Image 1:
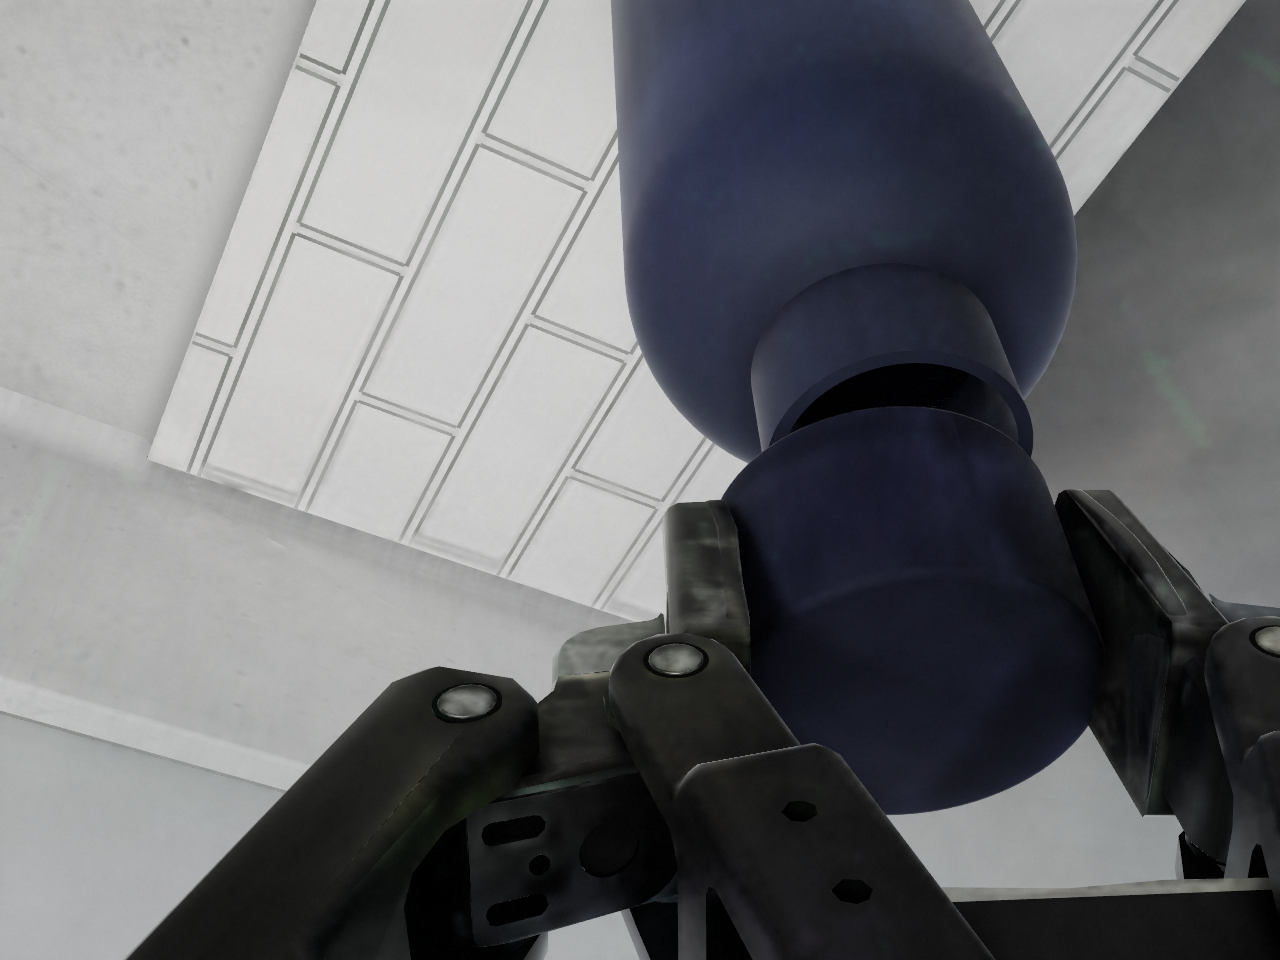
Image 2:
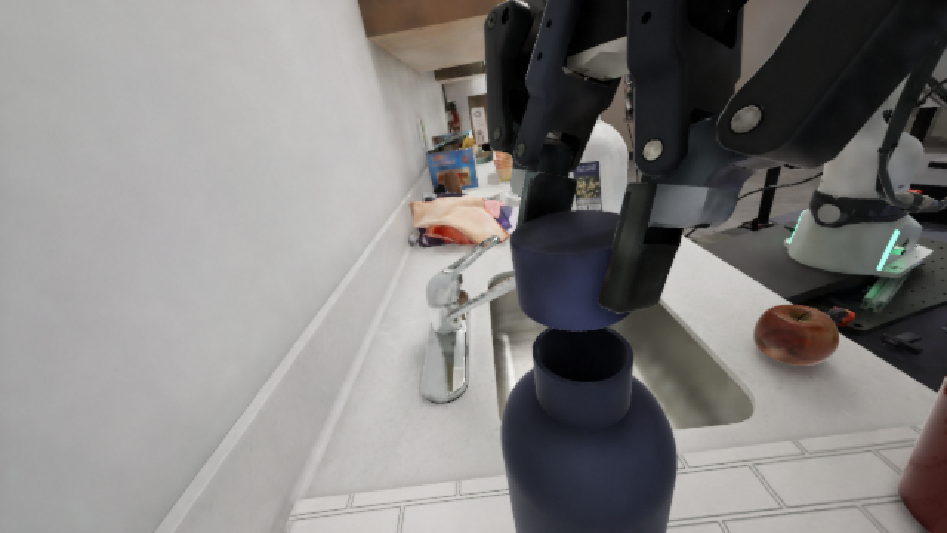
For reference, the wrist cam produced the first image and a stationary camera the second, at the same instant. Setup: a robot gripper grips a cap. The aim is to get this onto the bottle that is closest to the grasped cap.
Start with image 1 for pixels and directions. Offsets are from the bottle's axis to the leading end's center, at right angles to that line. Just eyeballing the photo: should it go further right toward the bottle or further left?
It should go further right.
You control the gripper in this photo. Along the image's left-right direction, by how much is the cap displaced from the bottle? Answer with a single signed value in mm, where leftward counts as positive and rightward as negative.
+5.1 mm
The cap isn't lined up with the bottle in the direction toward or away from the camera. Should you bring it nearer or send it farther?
Farther
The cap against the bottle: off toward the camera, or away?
toward the camera
